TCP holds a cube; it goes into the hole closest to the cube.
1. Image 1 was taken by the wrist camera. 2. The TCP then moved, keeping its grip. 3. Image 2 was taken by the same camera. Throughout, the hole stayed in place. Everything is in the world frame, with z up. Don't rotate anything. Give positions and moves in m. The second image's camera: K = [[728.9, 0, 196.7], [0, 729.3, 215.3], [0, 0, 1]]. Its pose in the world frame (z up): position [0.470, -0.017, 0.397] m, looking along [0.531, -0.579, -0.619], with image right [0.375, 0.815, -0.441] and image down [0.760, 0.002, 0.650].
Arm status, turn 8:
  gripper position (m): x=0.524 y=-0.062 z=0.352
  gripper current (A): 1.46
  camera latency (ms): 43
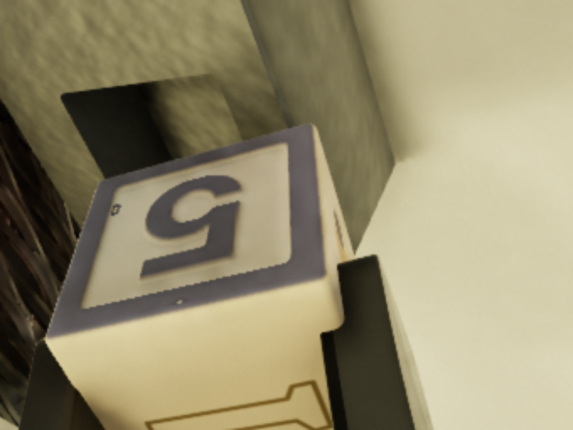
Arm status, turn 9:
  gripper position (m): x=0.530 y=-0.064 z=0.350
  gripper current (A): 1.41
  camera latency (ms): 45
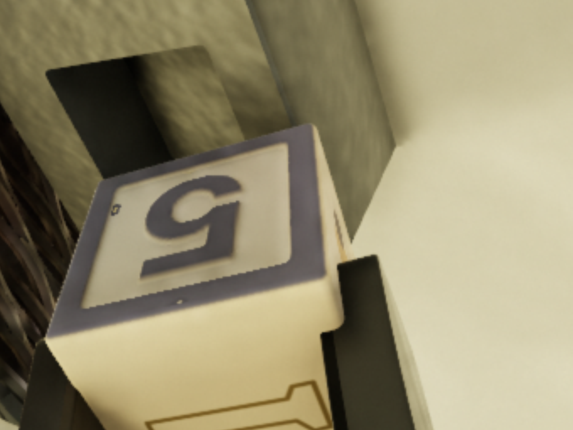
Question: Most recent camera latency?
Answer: 45 ms
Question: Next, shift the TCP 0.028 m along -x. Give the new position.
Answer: x=0.502 y=-0.064 z=0.350
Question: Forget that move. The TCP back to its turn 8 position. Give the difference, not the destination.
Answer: x=-0.006 y=0.002 z=0.002
